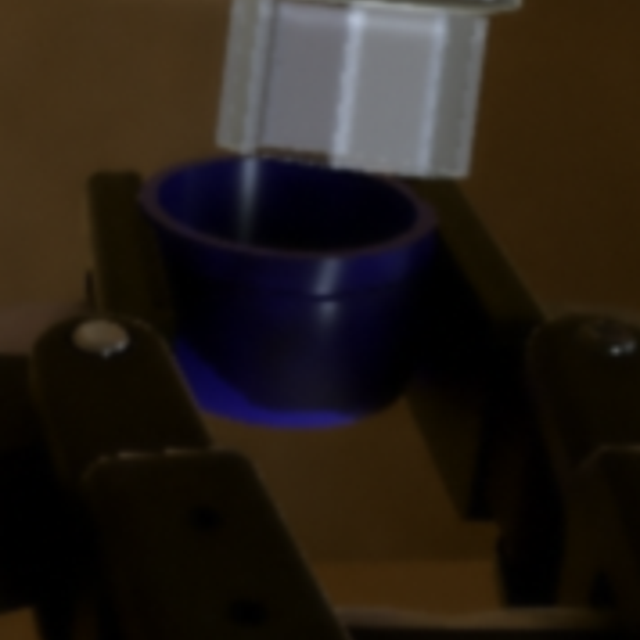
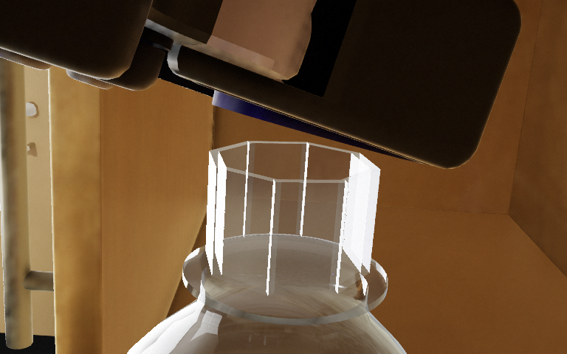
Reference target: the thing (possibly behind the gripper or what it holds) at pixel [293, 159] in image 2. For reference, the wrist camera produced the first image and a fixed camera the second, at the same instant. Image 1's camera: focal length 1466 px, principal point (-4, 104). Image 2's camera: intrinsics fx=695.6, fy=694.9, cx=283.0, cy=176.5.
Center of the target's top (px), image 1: (338, 160)
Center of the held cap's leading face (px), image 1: (285, 201)
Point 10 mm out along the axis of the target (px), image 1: (326, 254)
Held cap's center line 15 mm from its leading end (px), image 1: (275, 330)
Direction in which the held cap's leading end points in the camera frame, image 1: [0.01, -0.95, -0.30]
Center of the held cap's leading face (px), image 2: (316, 133)
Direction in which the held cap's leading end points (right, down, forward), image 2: [-0.27, 0.96, 0.09]
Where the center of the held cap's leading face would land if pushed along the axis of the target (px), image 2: (314, 167)
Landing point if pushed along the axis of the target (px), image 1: (290, 153)
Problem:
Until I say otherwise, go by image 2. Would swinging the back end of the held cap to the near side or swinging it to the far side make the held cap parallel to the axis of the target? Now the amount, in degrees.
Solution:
11 degrees to the near side
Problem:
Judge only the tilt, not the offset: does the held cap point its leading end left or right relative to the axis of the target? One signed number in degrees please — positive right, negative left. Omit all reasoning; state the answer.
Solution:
-12
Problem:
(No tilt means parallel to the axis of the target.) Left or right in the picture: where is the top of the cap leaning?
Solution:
Right
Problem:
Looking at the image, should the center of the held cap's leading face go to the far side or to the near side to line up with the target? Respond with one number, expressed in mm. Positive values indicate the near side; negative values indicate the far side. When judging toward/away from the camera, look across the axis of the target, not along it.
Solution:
-3.9
